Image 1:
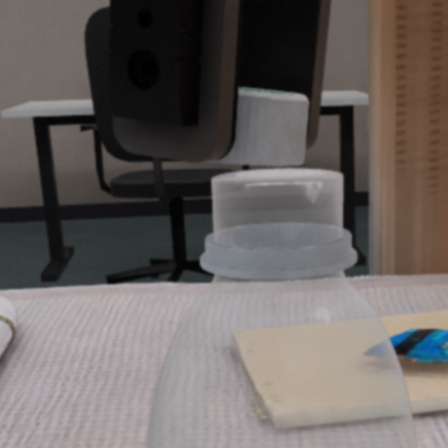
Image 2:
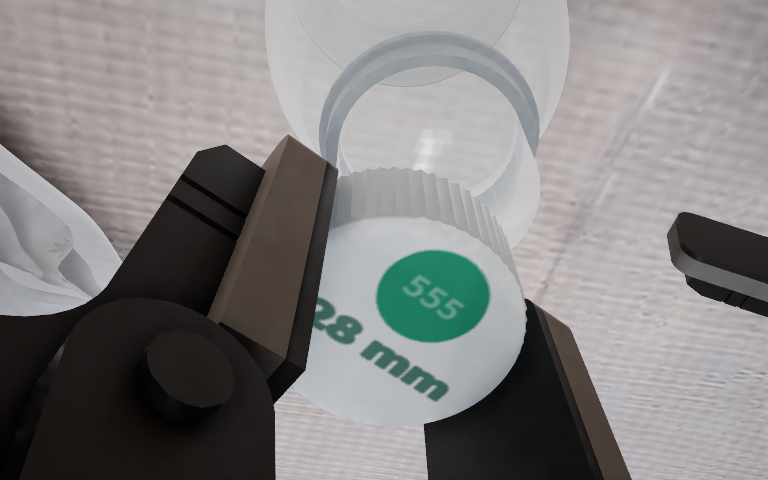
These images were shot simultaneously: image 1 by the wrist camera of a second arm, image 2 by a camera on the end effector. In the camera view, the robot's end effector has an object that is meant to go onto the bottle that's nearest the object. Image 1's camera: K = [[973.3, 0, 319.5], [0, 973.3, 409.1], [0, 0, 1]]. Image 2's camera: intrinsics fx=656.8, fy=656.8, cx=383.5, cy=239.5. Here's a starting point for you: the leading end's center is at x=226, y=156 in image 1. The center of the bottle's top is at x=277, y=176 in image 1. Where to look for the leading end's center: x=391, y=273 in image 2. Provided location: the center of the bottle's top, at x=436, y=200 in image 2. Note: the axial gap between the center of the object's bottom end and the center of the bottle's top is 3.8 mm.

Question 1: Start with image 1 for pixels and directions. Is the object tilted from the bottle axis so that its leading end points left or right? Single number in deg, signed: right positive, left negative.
-7
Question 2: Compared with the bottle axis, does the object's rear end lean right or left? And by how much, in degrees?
right, 7 degrees
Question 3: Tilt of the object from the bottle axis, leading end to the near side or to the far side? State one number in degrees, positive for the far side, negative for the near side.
-1
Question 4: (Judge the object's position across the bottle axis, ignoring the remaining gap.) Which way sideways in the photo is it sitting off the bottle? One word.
left
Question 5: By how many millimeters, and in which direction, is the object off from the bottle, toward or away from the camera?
4 mm away from the camera
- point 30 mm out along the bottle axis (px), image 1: x=270, y=12
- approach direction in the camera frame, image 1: [0.03, 0.94, 0.35]
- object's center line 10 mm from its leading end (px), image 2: x=391, y=321
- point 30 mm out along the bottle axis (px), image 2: x=452, y=386
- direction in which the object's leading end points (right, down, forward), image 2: [0.01, -0.51, 0.86]
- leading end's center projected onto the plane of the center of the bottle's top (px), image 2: x=391, y=255
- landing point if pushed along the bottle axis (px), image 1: x=227, y=175
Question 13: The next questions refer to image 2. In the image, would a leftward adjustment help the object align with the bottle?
No
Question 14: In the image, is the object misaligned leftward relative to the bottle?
Yes
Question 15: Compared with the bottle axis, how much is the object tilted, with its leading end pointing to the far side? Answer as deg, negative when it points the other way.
+7
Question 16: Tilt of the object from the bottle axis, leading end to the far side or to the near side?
far side
